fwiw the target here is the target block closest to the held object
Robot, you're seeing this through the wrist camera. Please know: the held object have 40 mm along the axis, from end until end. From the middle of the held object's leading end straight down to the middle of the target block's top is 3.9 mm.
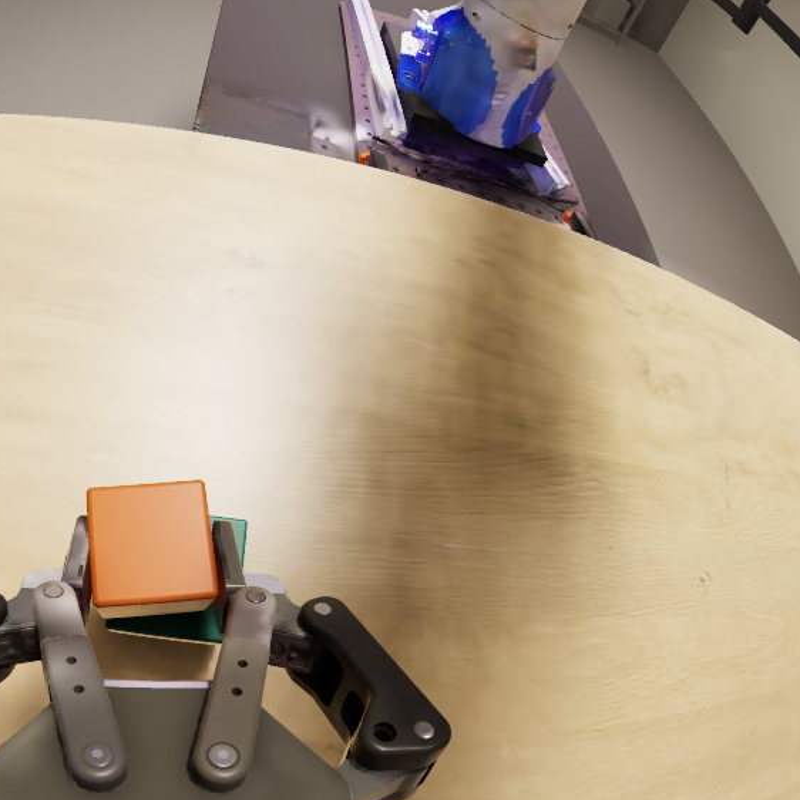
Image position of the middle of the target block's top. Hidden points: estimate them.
(178, 573)

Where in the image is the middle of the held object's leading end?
(149, 565)

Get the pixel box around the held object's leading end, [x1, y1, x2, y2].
[94, 512, 206, 619]

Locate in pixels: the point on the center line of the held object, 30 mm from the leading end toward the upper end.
(150, 547)

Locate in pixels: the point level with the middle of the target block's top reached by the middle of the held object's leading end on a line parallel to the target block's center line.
(149, 566)

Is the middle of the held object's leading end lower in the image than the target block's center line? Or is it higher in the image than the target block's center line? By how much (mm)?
higher, 2.8 mm

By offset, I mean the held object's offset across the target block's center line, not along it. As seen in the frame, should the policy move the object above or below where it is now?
Below

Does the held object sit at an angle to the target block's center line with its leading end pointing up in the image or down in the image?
down

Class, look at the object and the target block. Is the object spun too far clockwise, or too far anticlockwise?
anticlockwise

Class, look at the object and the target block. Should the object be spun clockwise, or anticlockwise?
clockwise

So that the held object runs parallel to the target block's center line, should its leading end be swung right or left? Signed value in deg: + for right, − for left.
-0.4

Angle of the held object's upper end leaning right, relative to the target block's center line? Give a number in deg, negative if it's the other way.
-0.4

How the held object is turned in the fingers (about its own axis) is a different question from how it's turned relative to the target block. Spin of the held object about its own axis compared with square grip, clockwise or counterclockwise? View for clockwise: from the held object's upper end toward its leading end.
counterclockwise
